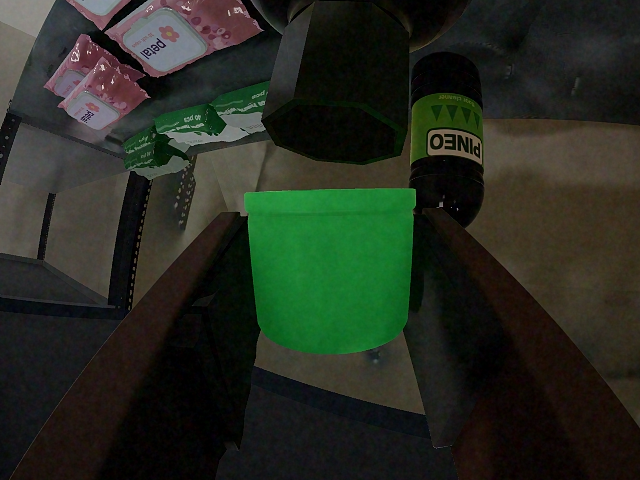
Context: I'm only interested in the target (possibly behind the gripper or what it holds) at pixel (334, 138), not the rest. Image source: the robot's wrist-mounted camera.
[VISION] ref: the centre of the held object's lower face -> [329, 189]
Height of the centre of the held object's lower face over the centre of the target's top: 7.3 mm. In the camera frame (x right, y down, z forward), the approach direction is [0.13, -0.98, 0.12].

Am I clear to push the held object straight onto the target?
Not yet. Swing the held object's back end 9° left and 16° toward the camera, pivoting on its leading end. Shift the held object 5.8 mm toward the camera. Then slide it straight on.

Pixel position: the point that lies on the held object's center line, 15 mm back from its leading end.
[331, 271]

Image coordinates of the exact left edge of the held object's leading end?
[246, 192]

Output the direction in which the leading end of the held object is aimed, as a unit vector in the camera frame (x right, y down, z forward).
[-0.03, -0.99, -0.16]

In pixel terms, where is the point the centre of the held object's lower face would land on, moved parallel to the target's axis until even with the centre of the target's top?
[334, 151]
